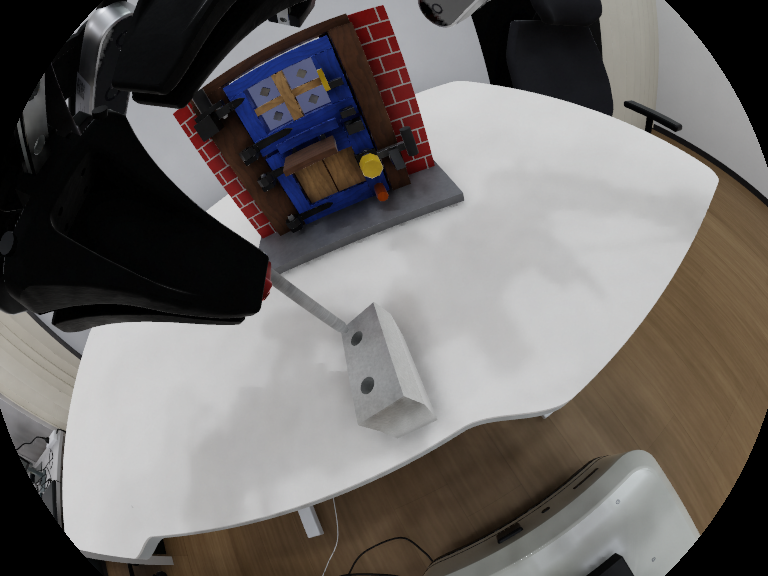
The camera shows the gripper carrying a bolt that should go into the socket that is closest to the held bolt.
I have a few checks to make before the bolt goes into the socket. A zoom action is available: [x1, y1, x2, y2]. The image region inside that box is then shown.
[290, 290, 390, 390]
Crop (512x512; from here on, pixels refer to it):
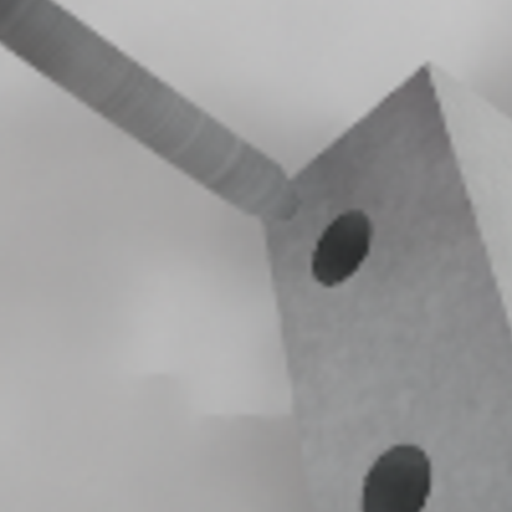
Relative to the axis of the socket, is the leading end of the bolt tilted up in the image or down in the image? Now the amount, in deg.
Down, 3.1 degrees
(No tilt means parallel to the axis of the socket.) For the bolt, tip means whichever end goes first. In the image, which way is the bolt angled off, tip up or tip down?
Tip down
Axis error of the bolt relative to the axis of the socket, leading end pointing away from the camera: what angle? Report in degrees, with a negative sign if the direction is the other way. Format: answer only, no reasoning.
-4.0
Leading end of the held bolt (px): (292, 210)
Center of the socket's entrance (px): (341, 248)
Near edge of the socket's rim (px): (362, 260)
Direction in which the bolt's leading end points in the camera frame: [0.66, 0.57, 0.49]
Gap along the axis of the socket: 6.1 mm
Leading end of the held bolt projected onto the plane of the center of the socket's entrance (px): (335, 236)
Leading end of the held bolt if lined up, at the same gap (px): (297, 222)
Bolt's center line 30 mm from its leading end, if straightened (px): (49, 59)
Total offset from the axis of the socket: 2.1 mm
